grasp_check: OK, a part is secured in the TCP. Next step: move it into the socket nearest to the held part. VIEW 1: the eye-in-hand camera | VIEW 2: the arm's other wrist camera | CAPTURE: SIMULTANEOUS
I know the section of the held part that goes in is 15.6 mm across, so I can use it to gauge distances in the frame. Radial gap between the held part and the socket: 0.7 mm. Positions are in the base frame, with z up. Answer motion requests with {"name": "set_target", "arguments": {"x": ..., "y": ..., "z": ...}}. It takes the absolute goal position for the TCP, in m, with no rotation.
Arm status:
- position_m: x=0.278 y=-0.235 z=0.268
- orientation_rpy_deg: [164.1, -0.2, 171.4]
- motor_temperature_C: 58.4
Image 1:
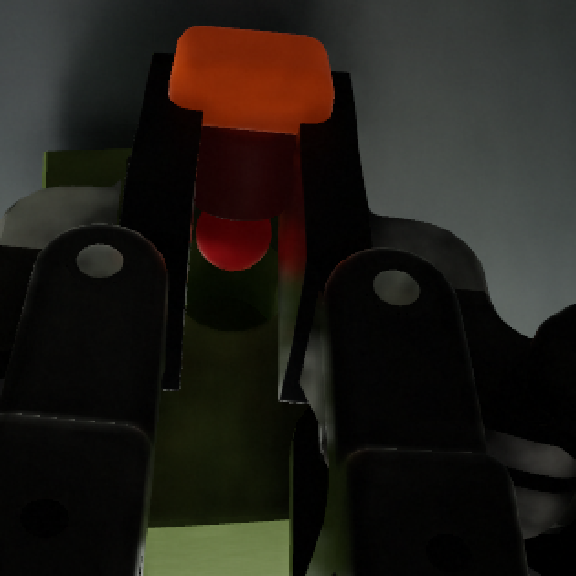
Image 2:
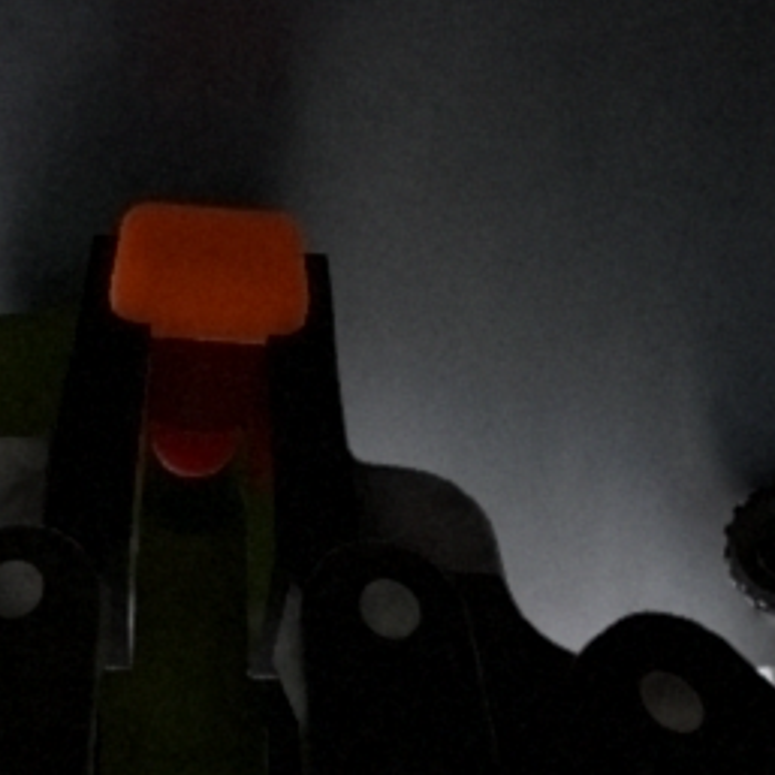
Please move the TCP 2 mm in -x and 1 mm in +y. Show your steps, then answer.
Now at x=0.278 y=-0.235 z=0.268
Move by x=-0.002 y=0.001 z=0.000
x: 0.278 - 0.002 = 0.276
y: -0.235 + 0.001 = -0.234
z: 0.268 + 0.000 = 0.268
So: {"name": "set_target", "arguments": {"x": 0.276, "y": -0.234, "z": 0.268}}
